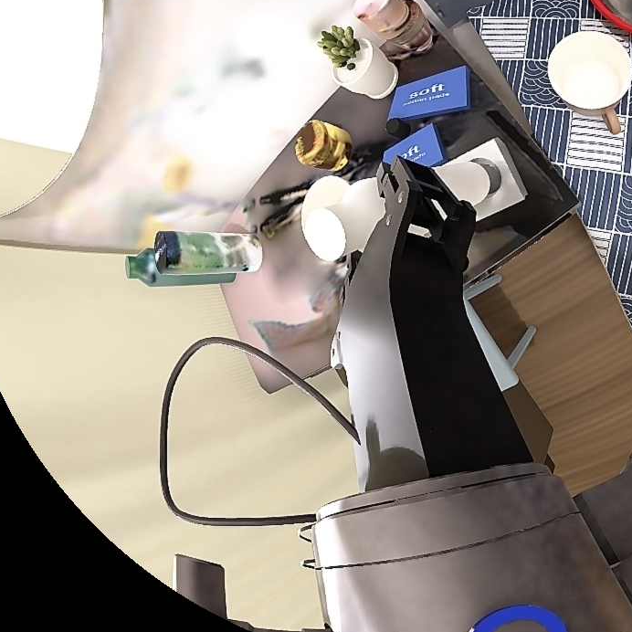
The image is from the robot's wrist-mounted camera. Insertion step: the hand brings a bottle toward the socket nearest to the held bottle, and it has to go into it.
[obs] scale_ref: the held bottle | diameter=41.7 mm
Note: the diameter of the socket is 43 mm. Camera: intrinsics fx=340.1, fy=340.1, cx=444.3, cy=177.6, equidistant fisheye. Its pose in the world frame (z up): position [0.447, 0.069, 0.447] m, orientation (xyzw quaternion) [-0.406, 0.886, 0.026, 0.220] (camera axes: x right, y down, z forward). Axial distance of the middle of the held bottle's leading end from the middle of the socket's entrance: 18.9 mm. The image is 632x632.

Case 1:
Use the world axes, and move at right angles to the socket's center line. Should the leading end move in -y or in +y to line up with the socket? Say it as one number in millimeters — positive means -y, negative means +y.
6.7
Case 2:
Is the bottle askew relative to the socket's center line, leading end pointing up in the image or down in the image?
down
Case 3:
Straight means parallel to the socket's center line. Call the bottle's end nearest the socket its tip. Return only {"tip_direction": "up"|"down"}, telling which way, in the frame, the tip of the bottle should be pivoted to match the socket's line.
{"tip_direction": "up"}
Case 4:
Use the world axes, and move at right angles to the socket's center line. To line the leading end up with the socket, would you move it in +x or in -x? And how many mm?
-x, 4.3 mm
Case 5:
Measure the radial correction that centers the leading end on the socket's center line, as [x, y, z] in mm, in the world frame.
[-4.3, -6.7, -0.7]
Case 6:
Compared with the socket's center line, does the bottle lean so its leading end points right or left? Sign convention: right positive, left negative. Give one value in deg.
6
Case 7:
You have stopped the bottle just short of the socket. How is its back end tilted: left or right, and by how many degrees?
Left, 6°
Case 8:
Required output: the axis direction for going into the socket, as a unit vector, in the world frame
[0.30, -0.10, -0.95]
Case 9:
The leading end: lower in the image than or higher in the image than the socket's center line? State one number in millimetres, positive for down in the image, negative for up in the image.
1.7
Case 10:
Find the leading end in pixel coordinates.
x=469, y=183
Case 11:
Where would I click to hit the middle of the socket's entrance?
x=480, y=178
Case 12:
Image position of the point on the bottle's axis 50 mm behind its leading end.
x=450, y=190
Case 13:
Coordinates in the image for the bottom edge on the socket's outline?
x=480, y=199
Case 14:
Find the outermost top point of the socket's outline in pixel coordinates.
x=480, y=157
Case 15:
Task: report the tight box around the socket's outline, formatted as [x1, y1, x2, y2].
[460, 157, 501, 199]
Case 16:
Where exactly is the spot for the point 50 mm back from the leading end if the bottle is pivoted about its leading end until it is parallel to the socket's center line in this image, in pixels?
x=456, y=193
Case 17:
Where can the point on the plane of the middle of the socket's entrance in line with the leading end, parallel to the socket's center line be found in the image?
x=473, y=180
